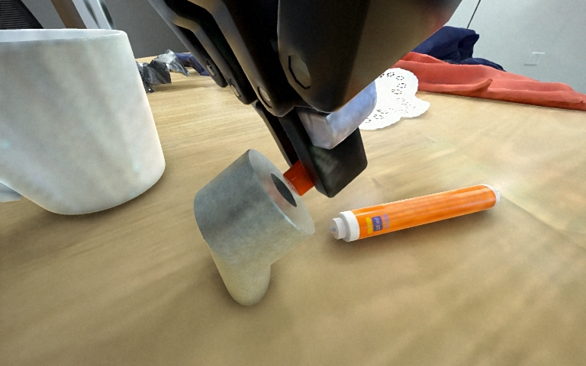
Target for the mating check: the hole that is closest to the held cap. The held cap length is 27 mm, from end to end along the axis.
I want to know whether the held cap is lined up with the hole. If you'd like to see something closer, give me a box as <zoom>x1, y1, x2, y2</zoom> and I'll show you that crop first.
<zoom>250, 130, 350, 230</zoom>
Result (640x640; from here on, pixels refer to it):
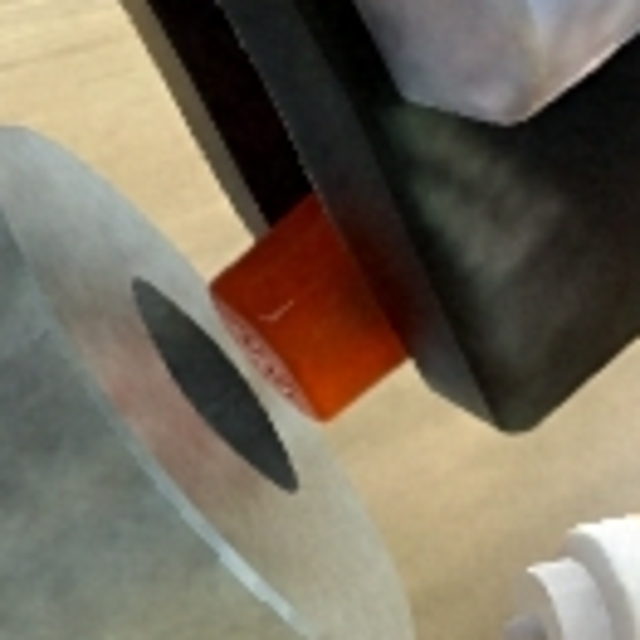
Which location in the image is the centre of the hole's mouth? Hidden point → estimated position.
(216, 384)
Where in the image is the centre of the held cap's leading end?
(261, 358)
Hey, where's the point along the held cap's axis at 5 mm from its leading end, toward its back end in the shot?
(322, 308)
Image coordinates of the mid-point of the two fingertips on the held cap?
(498, 259)
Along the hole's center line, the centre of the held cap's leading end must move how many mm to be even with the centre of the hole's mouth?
3.2 mm
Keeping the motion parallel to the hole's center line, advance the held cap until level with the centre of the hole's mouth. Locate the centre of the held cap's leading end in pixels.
(221, 388)
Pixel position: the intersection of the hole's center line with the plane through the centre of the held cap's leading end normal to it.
(256, 353)
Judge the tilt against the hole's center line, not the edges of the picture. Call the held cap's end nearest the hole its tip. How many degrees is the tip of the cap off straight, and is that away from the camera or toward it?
19°, toward the camera
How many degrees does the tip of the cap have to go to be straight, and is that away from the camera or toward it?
19°, away from the camera
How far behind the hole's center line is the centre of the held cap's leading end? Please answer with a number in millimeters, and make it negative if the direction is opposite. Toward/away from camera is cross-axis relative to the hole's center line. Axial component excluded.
0.3
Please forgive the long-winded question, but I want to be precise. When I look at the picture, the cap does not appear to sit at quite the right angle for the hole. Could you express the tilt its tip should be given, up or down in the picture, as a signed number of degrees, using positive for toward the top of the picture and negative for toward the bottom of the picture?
+2°
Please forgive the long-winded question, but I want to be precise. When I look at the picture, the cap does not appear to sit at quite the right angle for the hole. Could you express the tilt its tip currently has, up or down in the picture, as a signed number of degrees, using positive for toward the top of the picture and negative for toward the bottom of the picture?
-2°
